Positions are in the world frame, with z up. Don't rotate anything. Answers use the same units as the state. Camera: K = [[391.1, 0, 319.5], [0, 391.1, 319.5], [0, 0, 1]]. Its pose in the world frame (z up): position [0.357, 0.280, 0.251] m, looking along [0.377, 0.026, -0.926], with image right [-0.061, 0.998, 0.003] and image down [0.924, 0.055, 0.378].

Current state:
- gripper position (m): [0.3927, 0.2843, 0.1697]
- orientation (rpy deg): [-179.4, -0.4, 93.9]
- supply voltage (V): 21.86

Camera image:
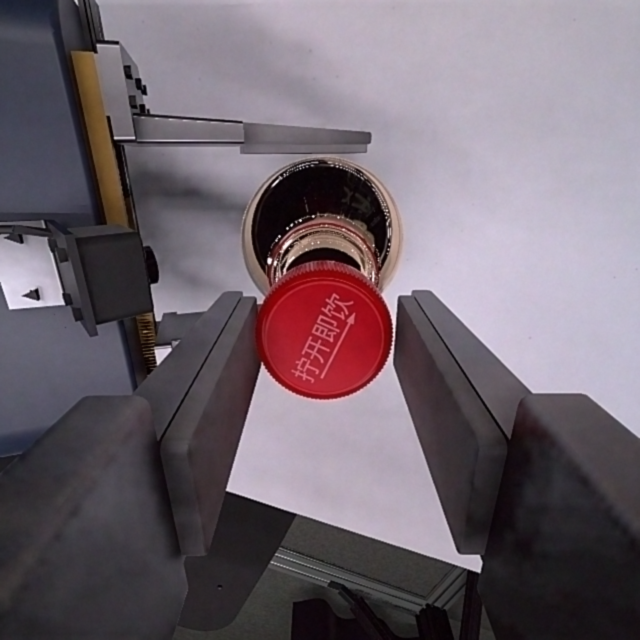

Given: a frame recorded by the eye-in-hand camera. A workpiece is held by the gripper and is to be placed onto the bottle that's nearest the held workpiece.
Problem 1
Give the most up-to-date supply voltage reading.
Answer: 21.86 V

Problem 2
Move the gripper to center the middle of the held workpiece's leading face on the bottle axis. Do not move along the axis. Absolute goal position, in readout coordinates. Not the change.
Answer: [0.3867, 0.2841, 0.1697]

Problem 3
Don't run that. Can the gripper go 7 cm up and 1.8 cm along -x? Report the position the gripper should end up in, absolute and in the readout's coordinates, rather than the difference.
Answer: [0.3747, 0.2843, 0.2397]
